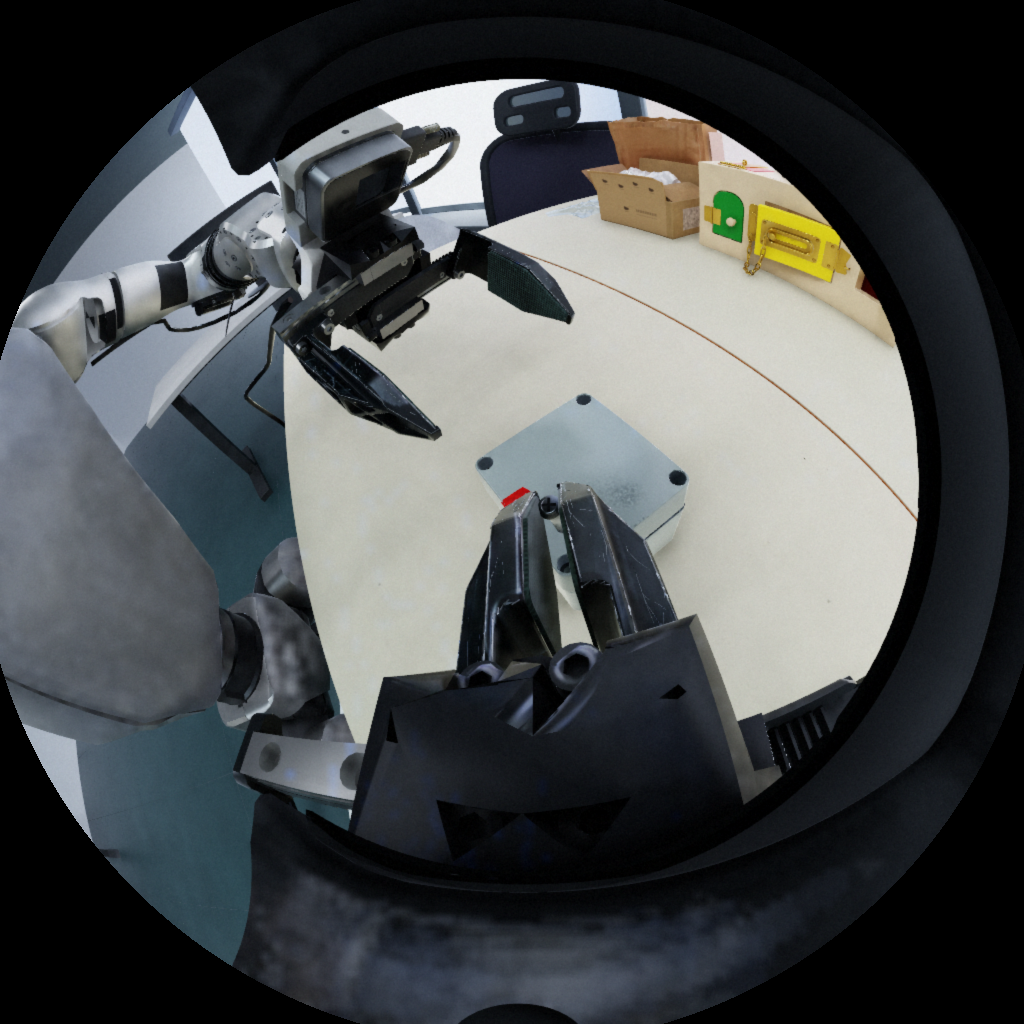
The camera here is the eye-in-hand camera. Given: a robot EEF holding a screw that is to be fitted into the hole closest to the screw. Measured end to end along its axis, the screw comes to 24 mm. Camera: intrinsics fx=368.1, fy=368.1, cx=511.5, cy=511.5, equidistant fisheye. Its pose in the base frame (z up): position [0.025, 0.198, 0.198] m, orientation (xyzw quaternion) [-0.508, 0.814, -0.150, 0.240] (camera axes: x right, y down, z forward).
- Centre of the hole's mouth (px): (566, 563)
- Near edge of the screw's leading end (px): (564, 533)
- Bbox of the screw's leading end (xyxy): [557, 522, 569, 534]
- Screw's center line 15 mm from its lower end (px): (554, 514)
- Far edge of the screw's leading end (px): (561, 522)
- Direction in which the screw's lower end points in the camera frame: [0.30, 0.32, 0.90]
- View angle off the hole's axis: 22°
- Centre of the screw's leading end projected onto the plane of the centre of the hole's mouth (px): (570, 556)
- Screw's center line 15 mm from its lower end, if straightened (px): (557, 506)
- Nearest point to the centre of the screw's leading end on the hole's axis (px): (558, 535)
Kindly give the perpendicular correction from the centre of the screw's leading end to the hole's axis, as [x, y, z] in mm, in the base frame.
[-1.8, 2.5, 0.0]
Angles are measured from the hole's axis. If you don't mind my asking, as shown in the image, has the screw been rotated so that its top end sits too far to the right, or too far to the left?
Its top end sits 5° too far to the left.
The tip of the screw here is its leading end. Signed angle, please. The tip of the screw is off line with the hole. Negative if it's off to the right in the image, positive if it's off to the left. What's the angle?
-5°
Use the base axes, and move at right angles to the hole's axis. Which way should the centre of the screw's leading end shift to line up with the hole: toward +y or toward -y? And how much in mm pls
2.5 mm +y
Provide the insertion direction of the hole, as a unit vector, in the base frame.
[0.00, 0.00, -1.00]
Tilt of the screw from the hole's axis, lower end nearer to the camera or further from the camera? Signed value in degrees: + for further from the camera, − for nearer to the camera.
9
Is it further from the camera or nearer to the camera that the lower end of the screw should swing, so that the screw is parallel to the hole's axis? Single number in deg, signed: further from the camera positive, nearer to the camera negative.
-9
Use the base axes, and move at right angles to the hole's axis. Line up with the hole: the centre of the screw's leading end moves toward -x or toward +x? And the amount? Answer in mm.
1.8 mm -x
